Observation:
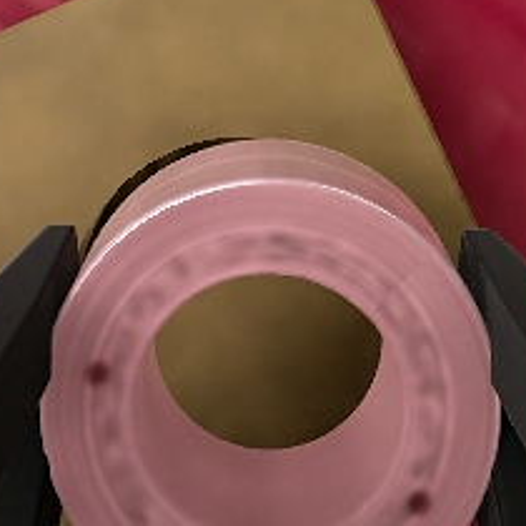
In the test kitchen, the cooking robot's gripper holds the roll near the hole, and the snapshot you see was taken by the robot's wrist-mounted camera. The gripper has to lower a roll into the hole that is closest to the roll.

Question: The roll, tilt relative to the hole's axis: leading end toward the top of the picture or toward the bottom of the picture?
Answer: up
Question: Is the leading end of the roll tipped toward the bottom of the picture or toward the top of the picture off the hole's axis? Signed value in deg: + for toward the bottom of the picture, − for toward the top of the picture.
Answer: -8
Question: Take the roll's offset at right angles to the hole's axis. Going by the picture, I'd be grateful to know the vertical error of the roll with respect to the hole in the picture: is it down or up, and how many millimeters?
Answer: Up, 2 mm
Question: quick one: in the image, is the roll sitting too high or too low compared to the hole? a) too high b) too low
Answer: a
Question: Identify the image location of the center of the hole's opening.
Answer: [239, 314]
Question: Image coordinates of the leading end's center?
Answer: [267, 334]
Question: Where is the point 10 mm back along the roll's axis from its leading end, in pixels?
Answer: [268, 376]
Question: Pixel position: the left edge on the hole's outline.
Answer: [65, 314]
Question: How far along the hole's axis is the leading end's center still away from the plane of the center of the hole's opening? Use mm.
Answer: Hard to tell from nearly end-on: about 13 to 27 mm. A look from the side would help.
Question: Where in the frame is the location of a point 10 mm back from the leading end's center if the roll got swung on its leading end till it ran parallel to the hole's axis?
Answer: [270, 362]
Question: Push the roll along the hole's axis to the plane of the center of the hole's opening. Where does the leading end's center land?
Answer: [264, 295]
